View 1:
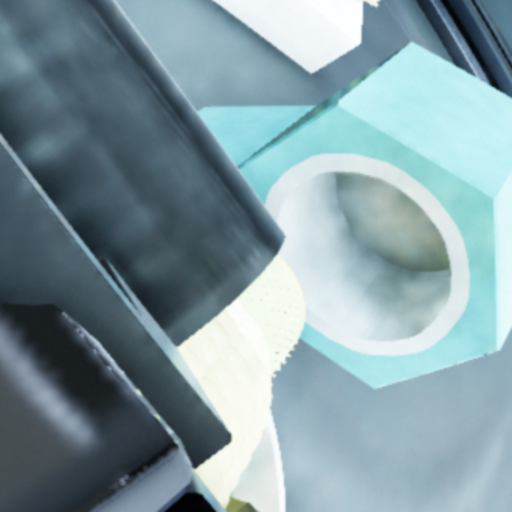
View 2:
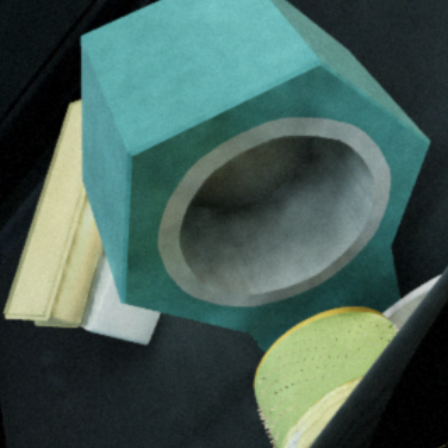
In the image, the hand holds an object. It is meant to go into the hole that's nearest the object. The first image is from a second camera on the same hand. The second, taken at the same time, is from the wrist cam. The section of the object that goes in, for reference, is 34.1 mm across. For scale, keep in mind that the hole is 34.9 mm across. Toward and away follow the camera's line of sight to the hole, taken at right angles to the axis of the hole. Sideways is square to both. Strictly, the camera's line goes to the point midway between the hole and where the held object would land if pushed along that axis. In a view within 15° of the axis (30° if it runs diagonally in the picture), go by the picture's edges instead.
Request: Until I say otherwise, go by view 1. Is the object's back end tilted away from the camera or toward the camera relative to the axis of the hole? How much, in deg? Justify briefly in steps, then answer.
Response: If it were straight, the object would be seen about 48° from end-on
It's seen about 45° from end-on
Its back end leans 48 - 45 = 3° toward the camera, so its leading end points away from the camera
=> Toward, 3°
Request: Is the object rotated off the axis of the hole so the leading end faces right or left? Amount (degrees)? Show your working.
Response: Leading end at (236, 292)
10 mm back along its center line: (205, 327)
If it were straight, that would be at (201, 326)
The difference has a component of 4.0 px right
At about 6.51 px/mm, that's 4.0 / 6.51 = 0.6 mm
Its back end leans asin(0.6 / 10) = 3° that way, so its leading end points left
=> Left, 3°
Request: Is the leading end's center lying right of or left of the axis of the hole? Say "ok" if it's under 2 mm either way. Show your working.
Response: Leading end at (236, 292), hole at (359, 261)
Gap along the axis ≈ 21.7 mm
Pushed straight in, it lands at (301, 230)
Its miss has a component of 63.9 px left
Scale that way ≈ 5.55 px/mm
Offset = 63.9 / 5.55 = 11.5 mm
=> Left
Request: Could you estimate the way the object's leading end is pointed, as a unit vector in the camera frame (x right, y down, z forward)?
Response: [0.54, -0.42, 0.73]
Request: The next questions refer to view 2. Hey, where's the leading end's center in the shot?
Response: (326, 361)
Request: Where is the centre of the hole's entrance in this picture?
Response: (283, 221)
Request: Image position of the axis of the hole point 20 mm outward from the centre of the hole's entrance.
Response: (331, 303)
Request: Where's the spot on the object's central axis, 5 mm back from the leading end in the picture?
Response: (338, 384)
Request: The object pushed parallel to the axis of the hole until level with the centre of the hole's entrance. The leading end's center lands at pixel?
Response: (277, 271)
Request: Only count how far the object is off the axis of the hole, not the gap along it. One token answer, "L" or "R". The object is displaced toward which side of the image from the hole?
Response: L
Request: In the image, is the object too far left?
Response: Yes
